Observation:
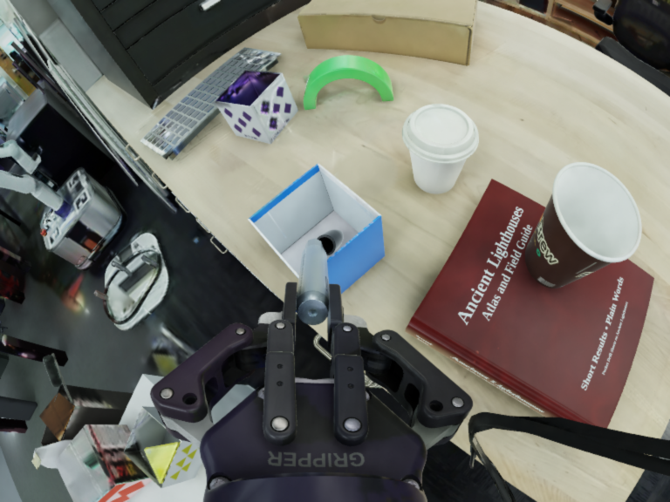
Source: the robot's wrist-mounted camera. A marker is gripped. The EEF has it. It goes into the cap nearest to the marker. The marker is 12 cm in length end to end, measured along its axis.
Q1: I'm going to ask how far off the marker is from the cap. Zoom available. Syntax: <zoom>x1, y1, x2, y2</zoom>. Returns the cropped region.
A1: <zoom>250, 180, 350, 280</zoom>
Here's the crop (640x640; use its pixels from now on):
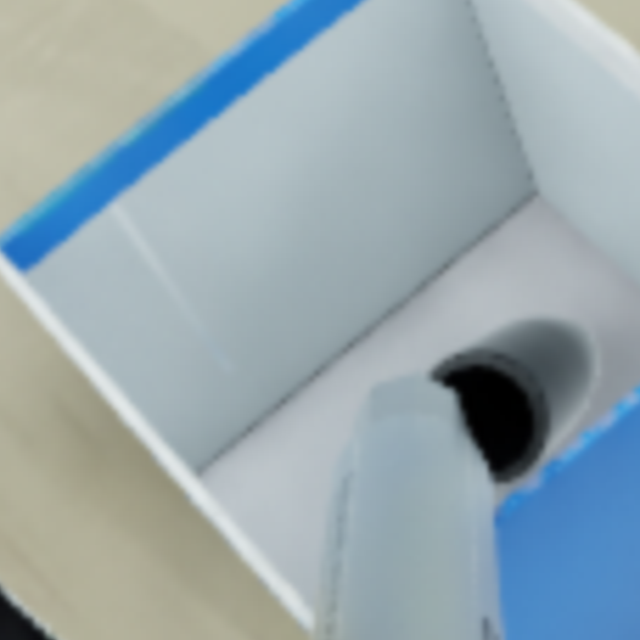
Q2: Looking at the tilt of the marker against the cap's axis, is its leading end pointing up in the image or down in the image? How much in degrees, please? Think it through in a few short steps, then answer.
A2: Leading end at (411, 427)
50 mm back along its center line: (405, 564)
If it were straight, that would be at (274, 525)
The difference has a component of 34.9 px down in the image
At about 8.03 px/mm, that's 34.9 / 8.03 = 4.3 mm
Its rear end leans asin(4.3 / 50) = 5° that way, so its leading end points up in the image
Answer: Up, 5 deg
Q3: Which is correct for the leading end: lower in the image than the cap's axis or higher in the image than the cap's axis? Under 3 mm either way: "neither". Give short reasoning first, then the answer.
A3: Leading end at (411, 427), cap at (480, 420)
Gap along the axis ≈ 36.0 mm
Pushed straight in, it lands at (486, 374)
Its miss has a component of 46.4 px up in the image
Scale that way ≈ 6.18 px/mm
Offset = 46.4 / 6.18 = 7.5 mm
Answer: Higher
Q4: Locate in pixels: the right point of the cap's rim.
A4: (534, 423)
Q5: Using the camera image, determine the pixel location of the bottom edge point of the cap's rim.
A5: (480, 474)
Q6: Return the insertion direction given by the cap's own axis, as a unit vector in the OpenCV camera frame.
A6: [0.27, -0.25, 0.93]
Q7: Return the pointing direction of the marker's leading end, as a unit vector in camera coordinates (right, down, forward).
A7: [-0.05, -0.34, 0.94]
